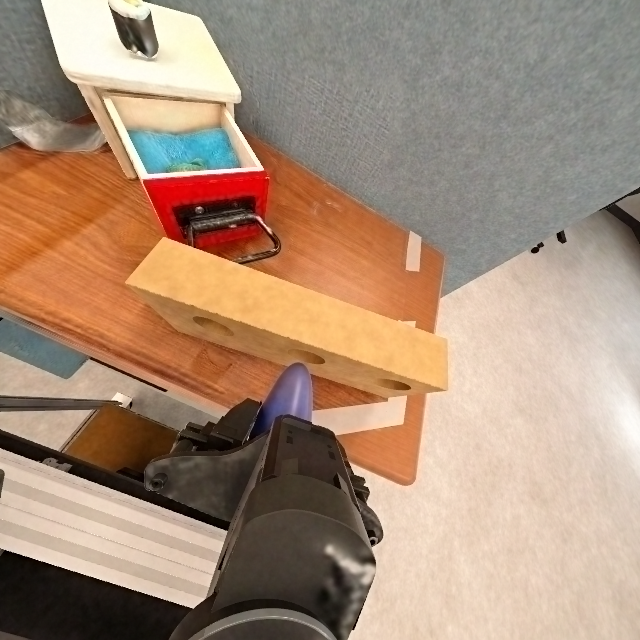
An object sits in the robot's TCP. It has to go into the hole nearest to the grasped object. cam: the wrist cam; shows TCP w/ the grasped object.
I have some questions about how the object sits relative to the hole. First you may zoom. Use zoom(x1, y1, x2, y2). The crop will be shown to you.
zoom(260, 330, 370, 440)
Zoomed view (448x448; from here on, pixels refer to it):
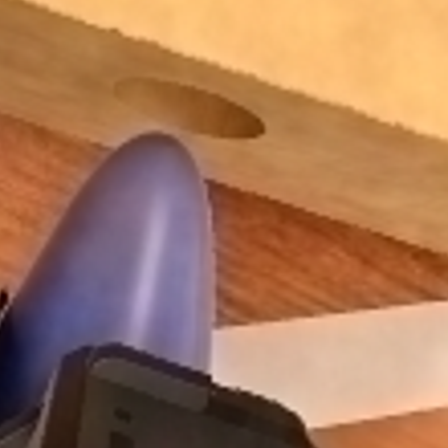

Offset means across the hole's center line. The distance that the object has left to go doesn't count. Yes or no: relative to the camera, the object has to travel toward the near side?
No

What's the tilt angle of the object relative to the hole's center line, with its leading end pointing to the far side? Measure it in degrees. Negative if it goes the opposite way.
2

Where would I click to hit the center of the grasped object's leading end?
[165, 134]

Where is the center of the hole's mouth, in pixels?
[187, 110]

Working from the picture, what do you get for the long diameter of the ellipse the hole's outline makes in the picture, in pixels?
160 px

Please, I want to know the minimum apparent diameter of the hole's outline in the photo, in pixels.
44 px

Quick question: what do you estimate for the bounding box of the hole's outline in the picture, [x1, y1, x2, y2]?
[111, 78, 265, 139]

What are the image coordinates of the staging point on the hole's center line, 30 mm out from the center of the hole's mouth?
[144, 255]

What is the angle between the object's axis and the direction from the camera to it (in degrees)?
75°

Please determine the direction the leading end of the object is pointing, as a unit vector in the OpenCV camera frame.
[0.23, -0.85, 0.47]

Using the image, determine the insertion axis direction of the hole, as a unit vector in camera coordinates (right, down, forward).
[0.25, -0.86, 0.44]

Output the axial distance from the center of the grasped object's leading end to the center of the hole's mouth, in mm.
9.2 mm

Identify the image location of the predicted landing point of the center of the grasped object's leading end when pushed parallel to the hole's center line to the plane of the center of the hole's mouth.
[179, 89]

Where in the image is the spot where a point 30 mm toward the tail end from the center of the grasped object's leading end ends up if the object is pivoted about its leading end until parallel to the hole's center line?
[115, 295]

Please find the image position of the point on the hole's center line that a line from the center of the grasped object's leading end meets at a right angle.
[175, 152]
